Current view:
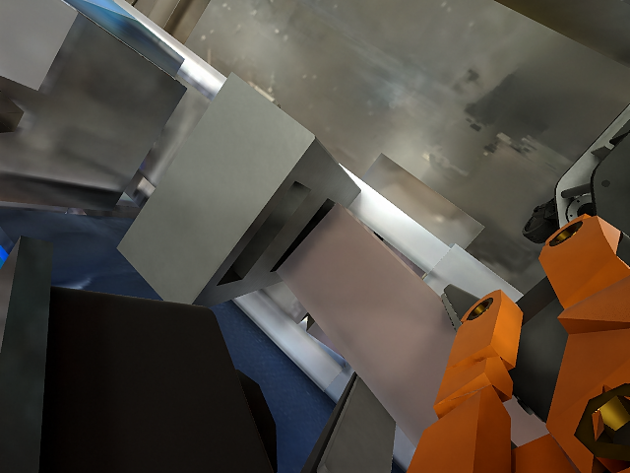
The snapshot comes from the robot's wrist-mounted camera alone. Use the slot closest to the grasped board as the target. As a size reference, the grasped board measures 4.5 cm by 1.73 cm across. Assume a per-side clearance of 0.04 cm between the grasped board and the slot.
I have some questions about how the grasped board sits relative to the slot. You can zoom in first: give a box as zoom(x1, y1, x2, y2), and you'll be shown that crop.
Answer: zoom(210, 153, 530, 473)
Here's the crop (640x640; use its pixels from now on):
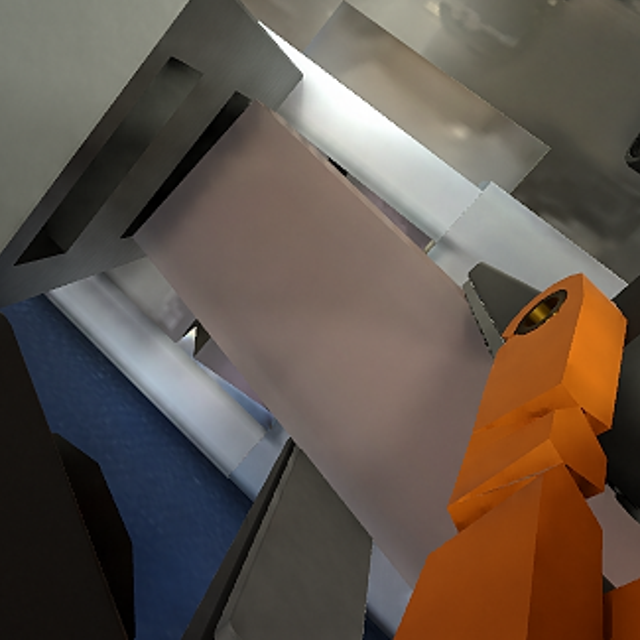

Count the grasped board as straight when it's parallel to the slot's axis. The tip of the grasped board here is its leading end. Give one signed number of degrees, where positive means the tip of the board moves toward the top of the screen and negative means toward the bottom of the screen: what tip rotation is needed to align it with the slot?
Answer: -6

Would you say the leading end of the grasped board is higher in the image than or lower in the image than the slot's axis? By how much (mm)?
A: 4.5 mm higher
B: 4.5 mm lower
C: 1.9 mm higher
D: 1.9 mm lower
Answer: C

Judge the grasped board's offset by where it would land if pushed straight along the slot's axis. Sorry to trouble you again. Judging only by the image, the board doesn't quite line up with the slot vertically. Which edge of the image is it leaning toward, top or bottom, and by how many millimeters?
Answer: Top, 1.9 mm

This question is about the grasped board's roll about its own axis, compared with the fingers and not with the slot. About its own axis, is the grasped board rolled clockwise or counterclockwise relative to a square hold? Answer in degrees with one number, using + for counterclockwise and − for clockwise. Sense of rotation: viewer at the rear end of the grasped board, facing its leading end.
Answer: 0

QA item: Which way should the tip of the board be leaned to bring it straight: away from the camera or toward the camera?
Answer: The tip should be leaned 11° toward the camera.

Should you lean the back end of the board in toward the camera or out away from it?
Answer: away

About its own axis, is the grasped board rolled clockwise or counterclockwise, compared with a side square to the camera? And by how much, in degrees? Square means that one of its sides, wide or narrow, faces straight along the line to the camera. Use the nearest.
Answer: 14° counterclockwise

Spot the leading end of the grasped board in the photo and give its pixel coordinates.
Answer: (207, 174)

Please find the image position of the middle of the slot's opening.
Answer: (187, 167)

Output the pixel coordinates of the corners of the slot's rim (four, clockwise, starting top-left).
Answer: (235, 90), (252, 99), (147, 232), (118, 239)

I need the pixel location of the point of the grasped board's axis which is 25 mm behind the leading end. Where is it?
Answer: (274, 247)

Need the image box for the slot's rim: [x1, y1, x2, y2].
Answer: [118, 90, 252, 239]

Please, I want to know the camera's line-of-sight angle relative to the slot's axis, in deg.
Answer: 76

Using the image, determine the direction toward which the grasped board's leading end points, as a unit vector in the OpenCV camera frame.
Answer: [-0.62, -0.67, 0.40]

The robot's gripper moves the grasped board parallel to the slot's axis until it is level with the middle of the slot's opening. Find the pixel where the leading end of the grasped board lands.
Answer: (192, 161)

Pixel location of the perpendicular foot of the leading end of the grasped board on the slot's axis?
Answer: (202, 180)
